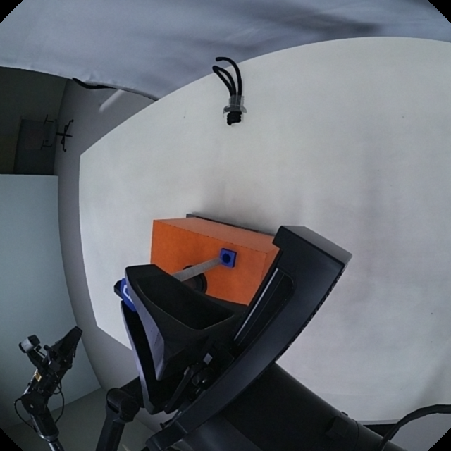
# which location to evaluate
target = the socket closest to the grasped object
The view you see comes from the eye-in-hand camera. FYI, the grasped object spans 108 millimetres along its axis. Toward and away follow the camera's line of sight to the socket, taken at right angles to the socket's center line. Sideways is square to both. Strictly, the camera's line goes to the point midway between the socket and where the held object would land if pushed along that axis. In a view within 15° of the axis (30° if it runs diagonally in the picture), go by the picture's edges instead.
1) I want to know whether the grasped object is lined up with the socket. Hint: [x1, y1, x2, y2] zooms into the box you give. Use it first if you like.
[180, 200, 280, 300]
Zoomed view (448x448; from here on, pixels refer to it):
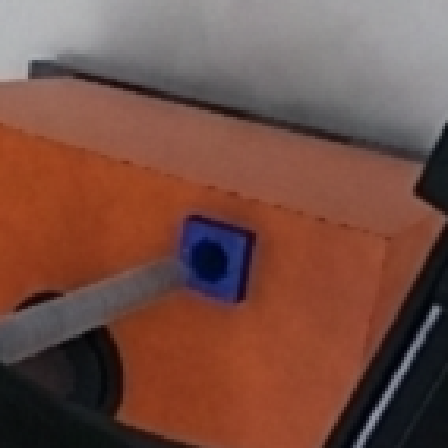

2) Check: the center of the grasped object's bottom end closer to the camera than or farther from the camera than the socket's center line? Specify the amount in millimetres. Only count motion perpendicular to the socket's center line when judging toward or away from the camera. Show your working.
Leading end at (179, 271), socket at (209, 260)
Gap along the axis ≈ 10.5 mm
Pushed straight in, it lands at (202, 262)
Its miss has a component of 6.7 px farther from the camera
Scale that way ≈ 3.61 px/mm
Offset = 6.7 / 3.61 = 1.9 mm
Final answer: farther, 1.9 mm

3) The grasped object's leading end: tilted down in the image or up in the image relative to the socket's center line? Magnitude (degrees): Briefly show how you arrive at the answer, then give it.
Leading end at (179, 271)
50 mm back along its center line: (38, 327)
If it were straight, that would be at (34, 327)
The difference has a component of 1.6 px down in the image
At about 5.5 px/mm, that's 1.6 / 5.5 = 0.3 mm
Its back end leans asin(0.3 / 50) = 0° that way
Final answer: 0 deg

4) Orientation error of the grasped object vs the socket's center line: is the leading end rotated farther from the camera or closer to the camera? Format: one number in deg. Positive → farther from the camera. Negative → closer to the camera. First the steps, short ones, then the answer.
If it were straight, the grasped object would be seen about 34° from end-on
It's seen about 33° from end-on
Its back end leans 34 - 33 = 1° closer to the camera, so its leading end points farther from the camera
Final answer: 1

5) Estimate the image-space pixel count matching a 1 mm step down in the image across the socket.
4.3

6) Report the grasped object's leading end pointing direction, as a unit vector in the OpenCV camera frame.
[0.49, -0.07, 0.87]

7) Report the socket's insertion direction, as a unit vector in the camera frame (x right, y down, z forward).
[0.50, -0.07, 0.86]
